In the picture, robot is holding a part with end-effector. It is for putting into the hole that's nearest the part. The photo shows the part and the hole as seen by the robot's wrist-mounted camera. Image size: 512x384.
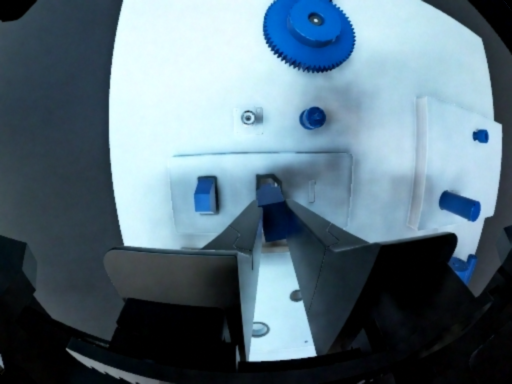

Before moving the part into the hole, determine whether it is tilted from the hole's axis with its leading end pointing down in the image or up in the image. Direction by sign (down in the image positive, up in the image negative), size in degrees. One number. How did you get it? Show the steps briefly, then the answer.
Leading end at (269, 196)
20 mm back along its center line: (273, 215)
If it were straight, that would be at (273, 206)
The difference has a component of 9.2 px down in the image
At about 1.98 px/mm, that's 9.2 / 1.98 = 4.6 mm
Its rear end leans asin(4.6 / 20) = 13° that way, so its leading end points up in the image
=> -13

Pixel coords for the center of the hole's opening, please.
(269, 193)

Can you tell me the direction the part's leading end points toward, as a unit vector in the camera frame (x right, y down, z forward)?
[-0.03, -0.44, 0.90]

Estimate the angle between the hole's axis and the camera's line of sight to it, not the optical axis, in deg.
14°

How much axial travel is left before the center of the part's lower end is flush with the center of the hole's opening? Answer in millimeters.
Hard to tell from nearly end-on: about 4 to 18 mm. A side view would settle it.

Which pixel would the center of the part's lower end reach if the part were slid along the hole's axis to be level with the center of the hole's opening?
(268, 193)

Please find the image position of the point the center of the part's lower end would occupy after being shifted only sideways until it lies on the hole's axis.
(270, 197)
